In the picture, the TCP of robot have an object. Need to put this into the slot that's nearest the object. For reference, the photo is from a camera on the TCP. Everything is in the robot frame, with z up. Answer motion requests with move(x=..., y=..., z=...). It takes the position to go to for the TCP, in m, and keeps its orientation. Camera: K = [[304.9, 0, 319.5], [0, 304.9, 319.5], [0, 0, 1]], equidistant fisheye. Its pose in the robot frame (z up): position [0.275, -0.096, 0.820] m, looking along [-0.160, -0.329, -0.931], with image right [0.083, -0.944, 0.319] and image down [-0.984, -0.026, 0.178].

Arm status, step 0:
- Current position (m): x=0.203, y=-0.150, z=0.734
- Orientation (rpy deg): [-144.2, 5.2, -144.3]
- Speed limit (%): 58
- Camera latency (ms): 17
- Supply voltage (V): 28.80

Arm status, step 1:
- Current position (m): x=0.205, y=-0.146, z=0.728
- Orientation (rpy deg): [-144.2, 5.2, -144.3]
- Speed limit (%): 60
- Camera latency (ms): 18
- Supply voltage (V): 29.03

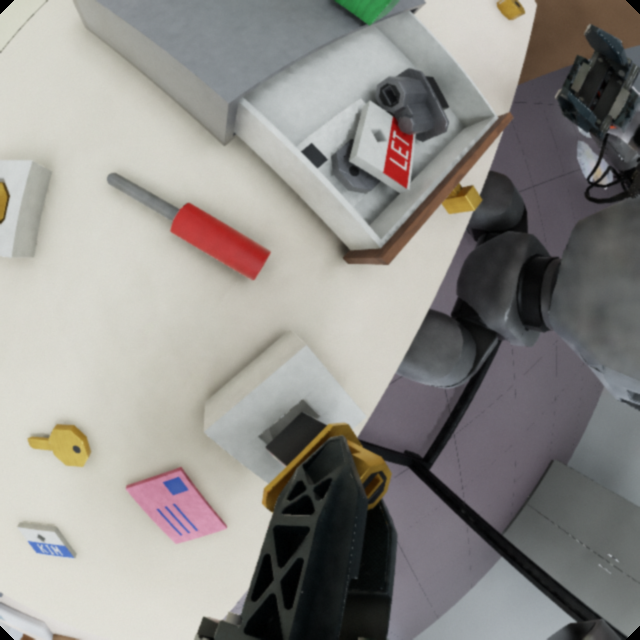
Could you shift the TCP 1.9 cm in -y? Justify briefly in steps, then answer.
Now at x=0.205, y=-0.146, z=0.728
Move by x=0.000, y=-0.019, z=0.000
x: 0.205 + 0.000 = 0.205
y: -0.146 - 0.019 = -0.165
z: 0.728 + 0.000 = 0.728
Answer: move(x=0.205, y=-0.165, z=0.728)
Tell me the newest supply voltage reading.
29.03 V
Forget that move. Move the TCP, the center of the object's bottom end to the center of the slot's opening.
move(x=0.207, y=-0.148, z=0.723)
